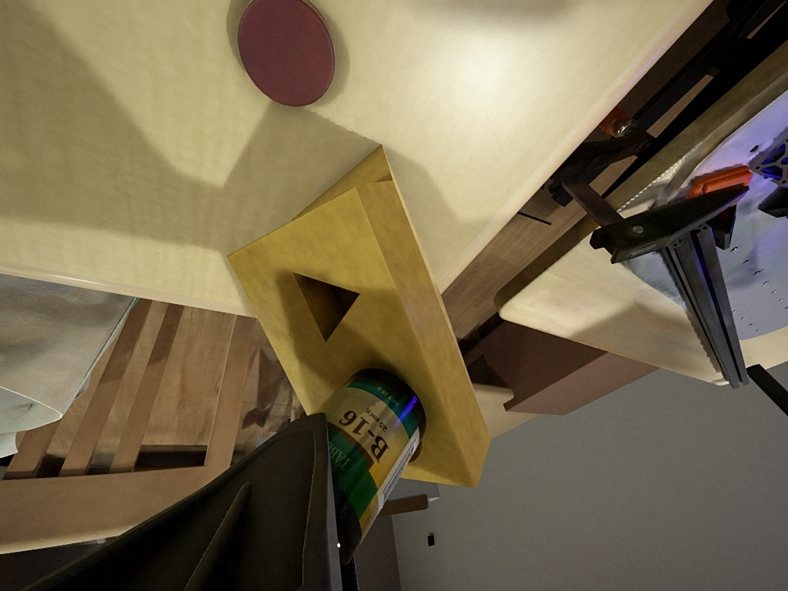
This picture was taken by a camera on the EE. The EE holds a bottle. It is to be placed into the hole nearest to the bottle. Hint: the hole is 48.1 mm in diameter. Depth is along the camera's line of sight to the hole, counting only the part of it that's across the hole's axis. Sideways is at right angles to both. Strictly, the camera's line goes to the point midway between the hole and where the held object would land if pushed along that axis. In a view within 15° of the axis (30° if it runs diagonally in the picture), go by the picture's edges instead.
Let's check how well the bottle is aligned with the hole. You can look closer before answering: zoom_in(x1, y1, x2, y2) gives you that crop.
zoom_in(270, 260, 510, 500)
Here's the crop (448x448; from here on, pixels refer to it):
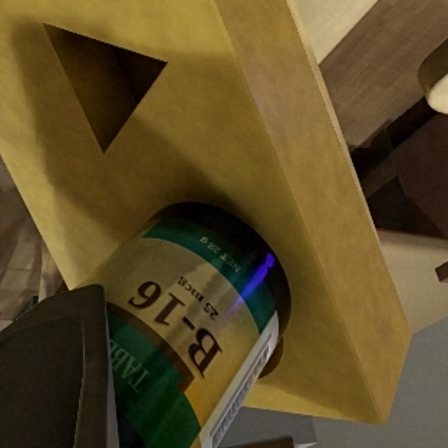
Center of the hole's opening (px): (209, 315)
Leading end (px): (218, 270)
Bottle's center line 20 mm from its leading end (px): (178, 319)
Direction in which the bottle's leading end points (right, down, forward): [0.48, -0.33, 0.81]
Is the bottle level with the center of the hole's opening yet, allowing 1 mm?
Yes
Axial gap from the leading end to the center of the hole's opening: 0.09 cm
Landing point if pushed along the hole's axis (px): (219, 268)
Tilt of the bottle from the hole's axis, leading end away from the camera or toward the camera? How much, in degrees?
1° away
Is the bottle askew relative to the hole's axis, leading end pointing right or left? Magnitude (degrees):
2° right
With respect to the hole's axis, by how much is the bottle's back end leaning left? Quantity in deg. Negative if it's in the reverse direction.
2
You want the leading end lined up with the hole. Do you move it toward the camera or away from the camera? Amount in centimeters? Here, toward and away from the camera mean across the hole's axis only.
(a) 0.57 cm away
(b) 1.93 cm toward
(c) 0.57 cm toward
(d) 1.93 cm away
d
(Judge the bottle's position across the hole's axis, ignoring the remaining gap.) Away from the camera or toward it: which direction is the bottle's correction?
Away from the camera.
